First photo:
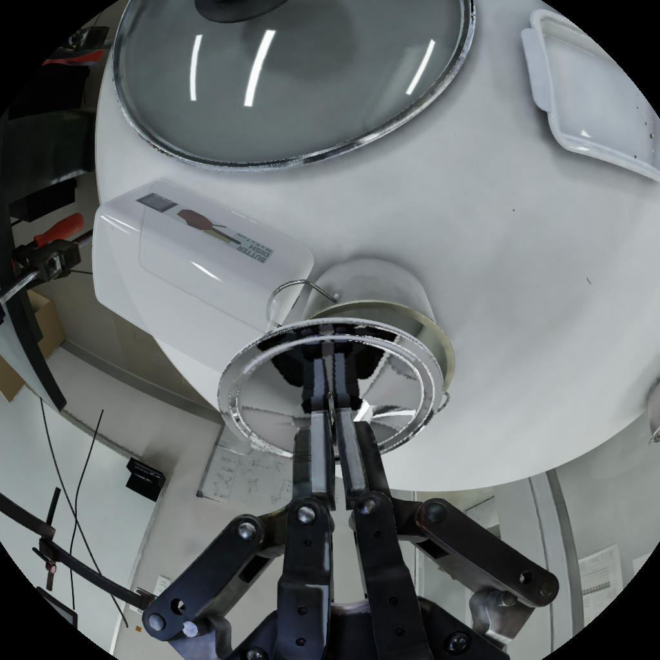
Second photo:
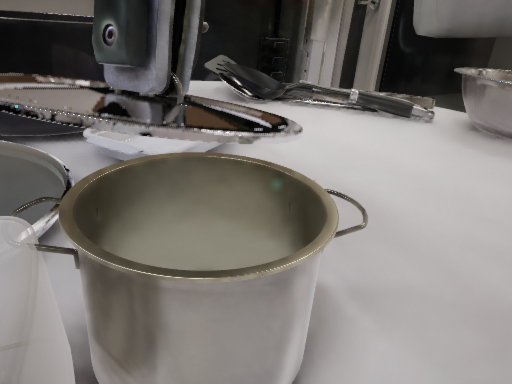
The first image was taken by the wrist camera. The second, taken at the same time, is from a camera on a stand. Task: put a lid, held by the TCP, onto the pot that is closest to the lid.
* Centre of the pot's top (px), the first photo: (367, 378)
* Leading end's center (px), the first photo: (332, 411)
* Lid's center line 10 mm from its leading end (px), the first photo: (333, 430)
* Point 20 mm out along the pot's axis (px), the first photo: (367, 407)
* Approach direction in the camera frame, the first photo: [0.11, -0.59, 0.80]
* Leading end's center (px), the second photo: (146, 109)
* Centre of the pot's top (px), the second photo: (205, 196)
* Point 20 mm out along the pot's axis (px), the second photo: (206, 144)
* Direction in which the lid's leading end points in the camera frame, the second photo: [-0.17, 0.95, 0.28]
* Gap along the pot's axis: 32 mm
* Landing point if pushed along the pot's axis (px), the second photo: (149, 200)
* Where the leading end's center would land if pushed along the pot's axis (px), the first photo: (338, 361)
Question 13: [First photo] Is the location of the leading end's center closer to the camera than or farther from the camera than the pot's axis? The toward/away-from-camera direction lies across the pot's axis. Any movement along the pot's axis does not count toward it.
Closer
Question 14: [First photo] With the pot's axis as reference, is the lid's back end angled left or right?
Right
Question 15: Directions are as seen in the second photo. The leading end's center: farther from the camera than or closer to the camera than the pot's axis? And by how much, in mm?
Closer, 3 mm
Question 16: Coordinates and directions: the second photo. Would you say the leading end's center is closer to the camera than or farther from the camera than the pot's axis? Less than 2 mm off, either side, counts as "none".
Closer
